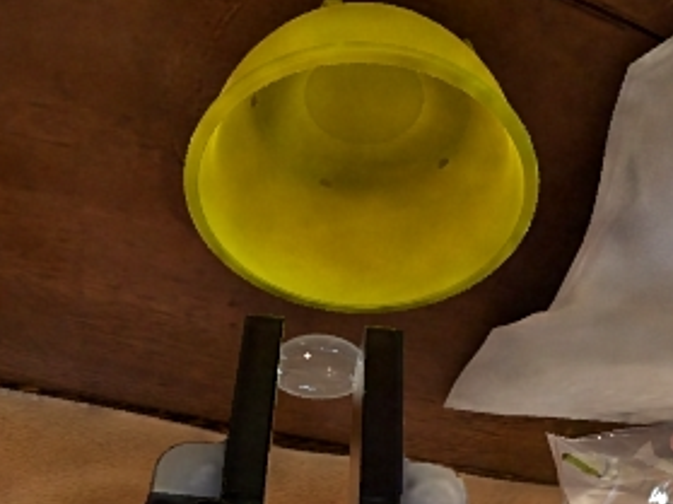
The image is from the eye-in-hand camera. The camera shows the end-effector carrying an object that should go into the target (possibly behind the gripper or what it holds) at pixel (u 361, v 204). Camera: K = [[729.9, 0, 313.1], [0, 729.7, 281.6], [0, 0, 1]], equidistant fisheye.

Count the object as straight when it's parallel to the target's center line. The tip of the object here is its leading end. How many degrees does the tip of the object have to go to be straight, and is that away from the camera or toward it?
8°, away from the camera

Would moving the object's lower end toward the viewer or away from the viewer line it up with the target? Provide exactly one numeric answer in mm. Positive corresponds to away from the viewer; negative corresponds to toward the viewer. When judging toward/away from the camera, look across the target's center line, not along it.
-34.2

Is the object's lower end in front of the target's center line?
no
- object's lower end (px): [319, 343]
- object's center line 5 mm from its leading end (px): [318, 366]
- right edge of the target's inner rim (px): [522, 211]
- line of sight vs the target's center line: 42°
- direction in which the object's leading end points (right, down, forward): [0.04, -0.83, 0.56]
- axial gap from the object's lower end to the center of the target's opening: 3.9 mm
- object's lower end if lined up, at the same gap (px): [361, 219]
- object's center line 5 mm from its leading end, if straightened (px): [318, 364]
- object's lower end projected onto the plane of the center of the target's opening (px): [320, 328]
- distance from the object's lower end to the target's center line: 34.8 mm
